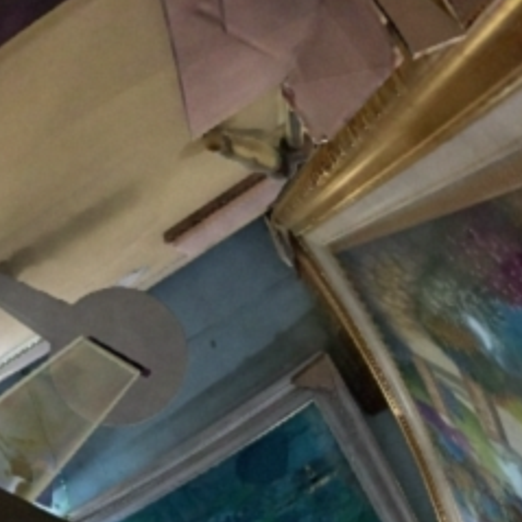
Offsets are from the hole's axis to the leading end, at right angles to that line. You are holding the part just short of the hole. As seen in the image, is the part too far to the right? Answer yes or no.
No
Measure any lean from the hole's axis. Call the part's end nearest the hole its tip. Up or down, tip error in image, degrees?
Up 14°
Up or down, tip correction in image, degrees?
Down 14°
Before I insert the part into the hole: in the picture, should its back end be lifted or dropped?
Lifted
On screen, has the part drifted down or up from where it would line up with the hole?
Up
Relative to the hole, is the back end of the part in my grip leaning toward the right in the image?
No
